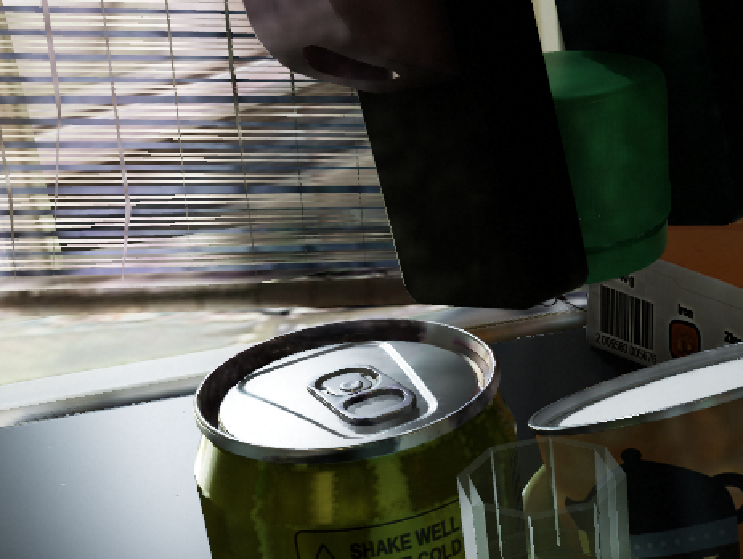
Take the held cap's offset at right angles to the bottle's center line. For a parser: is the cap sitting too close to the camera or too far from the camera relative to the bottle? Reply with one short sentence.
It is too far from the camera.
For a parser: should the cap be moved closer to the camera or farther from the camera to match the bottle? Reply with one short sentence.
It should be moved closer to the camera.
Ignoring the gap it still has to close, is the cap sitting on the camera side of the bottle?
No
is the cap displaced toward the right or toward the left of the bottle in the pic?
toward the right
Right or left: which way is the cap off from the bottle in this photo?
It's off to the right.
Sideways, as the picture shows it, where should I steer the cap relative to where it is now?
Further left
